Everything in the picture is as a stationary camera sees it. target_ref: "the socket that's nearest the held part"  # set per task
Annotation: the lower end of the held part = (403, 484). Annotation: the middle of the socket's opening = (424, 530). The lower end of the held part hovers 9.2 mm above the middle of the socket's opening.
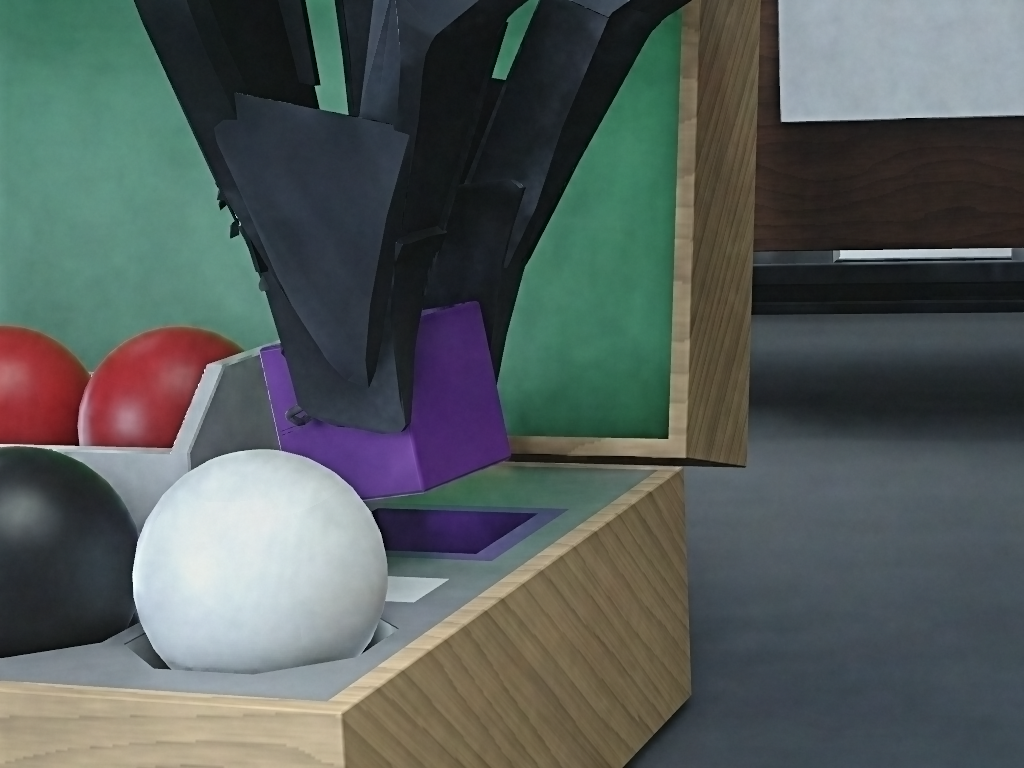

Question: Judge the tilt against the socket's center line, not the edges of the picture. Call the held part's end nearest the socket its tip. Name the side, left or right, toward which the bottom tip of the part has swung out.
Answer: right
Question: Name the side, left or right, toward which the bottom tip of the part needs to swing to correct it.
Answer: left
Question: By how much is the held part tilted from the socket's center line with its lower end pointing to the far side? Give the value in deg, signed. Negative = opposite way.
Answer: -5
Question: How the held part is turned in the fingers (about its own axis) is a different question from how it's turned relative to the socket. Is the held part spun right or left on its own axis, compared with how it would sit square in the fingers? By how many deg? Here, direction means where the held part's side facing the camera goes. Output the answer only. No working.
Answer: 7 deg left
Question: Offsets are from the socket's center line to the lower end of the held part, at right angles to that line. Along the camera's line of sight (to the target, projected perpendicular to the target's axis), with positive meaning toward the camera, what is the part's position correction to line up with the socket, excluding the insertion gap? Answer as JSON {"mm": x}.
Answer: {"mm": -12.3}
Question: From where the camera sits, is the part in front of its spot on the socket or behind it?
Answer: in front
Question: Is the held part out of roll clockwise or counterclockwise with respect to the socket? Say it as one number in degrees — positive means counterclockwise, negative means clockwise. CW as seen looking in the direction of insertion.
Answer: -11
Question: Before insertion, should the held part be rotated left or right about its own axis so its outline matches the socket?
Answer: right
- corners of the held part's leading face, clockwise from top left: (291, 510), (384, 475), (514, 458), (425, 493)
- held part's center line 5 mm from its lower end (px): (396, 447)
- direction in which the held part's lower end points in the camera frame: [0.20, 0.98, 0.08]
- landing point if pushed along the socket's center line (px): (407, 550)
